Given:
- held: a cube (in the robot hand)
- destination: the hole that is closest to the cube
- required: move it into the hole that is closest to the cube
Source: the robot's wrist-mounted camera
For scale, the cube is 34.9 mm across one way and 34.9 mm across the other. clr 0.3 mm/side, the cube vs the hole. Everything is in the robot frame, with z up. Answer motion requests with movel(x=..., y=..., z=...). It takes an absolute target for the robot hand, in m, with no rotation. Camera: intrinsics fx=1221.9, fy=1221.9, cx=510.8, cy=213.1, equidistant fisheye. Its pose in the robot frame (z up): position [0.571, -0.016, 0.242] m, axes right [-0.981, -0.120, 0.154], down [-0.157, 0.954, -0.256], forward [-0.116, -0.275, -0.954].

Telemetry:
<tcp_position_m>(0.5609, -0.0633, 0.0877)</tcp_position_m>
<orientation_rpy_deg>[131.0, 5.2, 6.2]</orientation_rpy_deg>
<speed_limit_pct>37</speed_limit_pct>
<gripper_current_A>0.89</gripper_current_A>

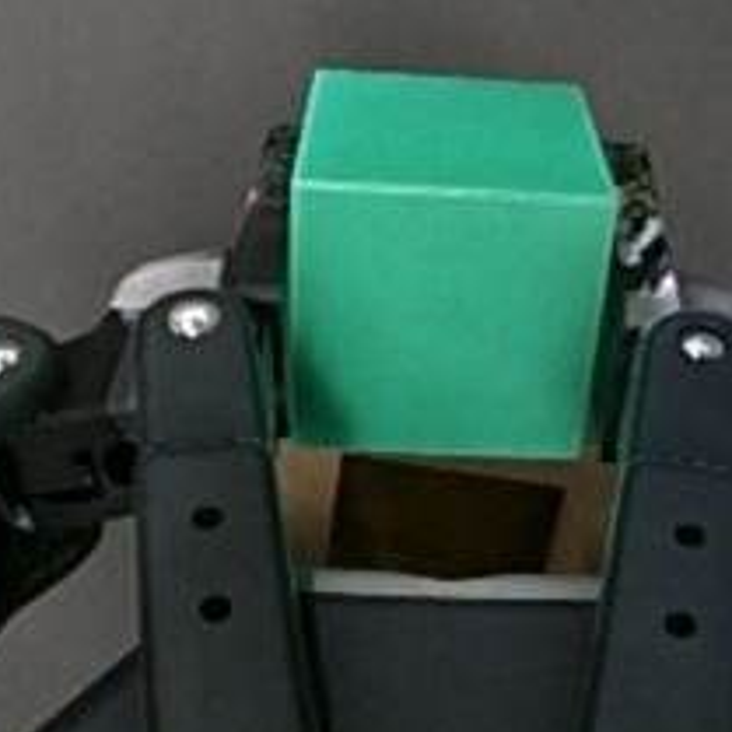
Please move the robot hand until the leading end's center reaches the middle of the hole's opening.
movel(x=0.5533, y=-0.0440, z=0.0705)

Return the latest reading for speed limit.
37%
